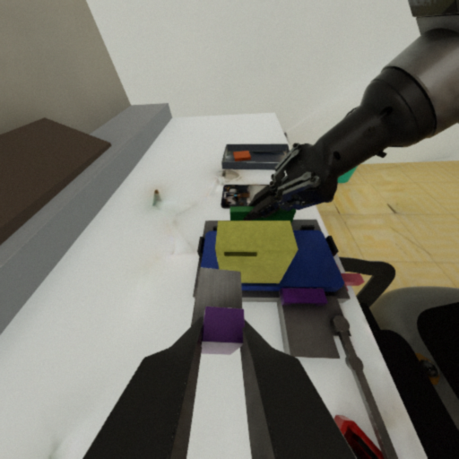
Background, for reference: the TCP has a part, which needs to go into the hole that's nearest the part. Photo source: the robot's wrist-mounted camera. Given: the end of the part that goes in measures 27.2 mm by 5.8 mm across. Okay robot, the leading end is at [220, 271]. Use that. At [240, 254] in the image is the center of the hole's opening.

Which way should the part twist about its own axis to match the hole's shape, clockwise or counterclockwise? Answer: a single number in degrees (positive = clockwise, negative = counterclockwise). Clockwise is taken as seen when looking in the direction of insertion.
-12
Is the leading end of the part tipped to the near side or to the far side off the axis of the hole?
Far side
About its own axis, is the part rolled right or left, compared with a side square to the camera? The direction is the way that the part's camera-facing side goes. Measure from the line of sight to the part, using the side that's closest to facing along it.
Right
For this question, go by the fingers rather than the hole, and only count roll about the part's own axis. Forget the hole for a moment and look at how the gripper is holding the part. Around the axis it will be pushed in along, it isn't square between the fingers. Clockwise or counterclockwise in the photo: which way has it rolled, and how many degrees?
clockwise, 7 degrees
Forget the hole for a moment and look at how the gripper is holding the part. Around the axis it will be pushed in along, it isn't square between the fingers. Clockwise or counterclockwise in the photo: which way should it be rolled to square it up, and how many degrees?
counterclockwise, 7 degrees
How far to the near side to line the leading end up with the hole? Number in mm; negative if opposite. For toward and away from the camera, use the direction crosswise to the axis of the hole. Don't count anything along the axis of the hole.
-19.6
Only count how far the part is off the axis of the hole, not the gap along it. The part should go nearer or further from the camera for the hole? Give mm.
Further, 19.6 mm.
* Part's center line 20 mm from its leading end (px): [218, 301]
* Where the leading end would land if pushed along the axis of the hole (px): [222, 240]
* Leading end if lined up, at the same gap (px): [241, 282]
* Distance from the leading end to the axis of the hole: 24.8 mm
